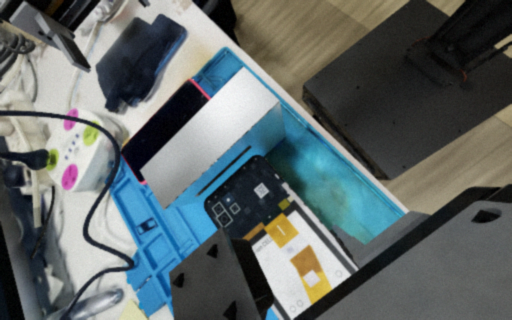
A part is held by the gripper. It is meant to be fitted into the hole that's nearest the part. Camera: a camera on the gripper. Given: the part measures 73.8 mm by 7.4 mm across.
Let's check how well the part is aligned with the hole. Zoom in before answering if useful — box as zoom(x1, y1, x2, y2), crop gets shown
zoom(100, 70, 350, 320)
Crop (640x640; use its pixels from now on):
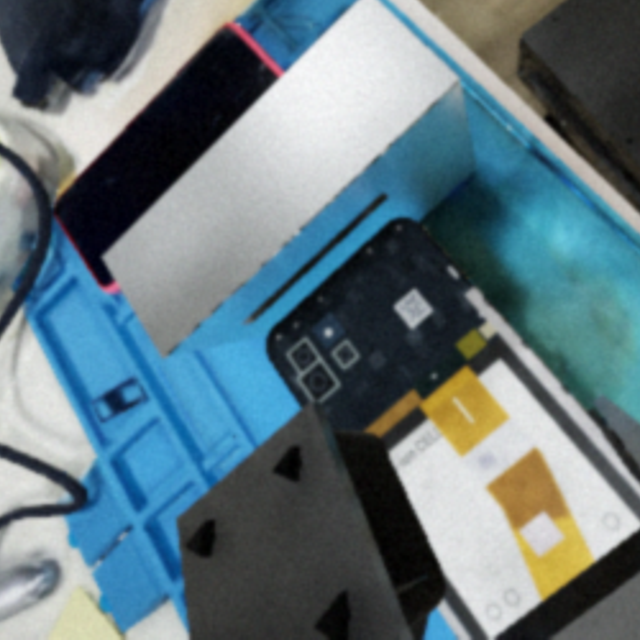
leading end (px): [332, 276]
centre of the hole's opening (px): [314, 260]
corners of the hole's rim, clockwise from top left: [239, 325], [383, 191], [389, 196], [253, 322]
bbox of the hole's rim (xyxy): [239, 191, 389, 325]
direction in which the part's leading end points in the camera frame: [-0.63, -0.73, 0.25]
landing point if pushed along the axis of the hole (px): [315, 254]
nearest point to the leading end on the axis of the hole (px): [331, 281]

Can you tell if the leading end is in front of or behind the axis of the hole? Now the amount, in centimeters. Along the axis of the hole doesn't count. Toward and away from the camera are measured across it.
Hard to tell from this view: probably between 1.00 cm in front and 0.30 cm behind. I'd look again from closer, or from another side.

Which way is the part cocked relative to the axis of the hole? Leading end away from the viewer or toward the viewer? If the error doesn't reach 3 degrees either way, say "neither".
neither

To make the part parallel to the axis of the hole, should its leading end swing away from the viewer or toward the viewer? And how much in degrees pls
0 degrees
